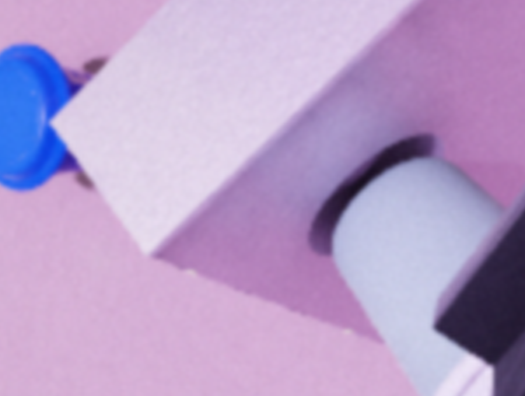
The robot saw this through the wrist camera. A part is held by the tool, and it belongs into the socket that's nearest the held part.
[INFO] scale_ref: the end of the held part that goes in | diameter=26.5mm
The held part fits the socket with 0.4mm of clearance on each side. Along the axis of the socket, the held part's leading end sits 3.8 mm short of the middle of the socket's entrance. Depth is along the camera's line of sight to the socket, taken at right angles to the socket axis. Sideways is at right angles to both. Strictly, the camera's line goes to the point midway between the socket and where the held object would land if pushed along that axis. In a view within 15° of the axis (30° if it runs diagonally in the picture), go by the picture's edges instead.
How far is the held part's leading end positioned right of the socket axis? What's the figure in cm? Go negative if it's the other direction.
+0.03
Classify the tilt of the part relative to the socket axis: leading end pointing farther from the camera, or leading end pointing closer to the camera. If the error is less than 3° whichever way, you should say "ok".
farther
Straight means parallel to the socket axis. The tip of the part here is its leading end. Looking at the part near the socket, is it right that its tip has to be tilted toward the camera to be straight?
Yes
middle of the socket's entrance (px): (377, 196)
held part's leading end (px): (392, 212)
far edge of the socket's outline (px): (397, 219)
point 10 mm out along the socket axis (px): (415, 240)
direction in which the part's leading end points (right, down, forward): [-0.49, -0.67, 0.56]
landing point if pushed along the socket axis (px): (378, 195)
